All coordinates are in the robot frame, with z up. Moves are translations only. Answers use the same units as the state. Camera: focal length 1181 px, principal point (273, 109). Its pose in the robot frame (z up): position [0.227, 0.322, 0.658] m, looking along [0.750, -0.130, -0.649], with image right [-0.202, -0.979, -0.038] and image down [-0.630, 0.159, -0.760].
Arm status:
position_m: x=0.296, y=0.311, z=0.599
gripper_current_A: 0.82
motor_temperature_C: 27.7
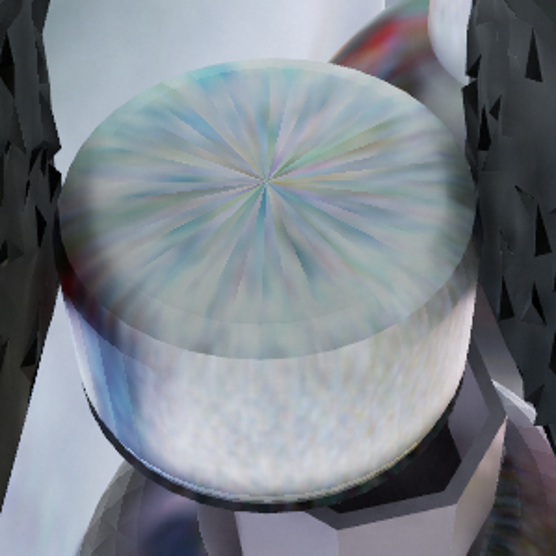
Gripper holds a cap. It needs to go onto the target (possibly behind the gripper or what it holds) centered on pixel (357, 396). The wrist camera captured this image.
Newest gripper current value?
0.82 A

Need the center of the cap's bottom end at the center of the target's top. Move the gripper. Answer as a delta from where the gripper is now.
x=0.001, y=-0.008, z=-0.012
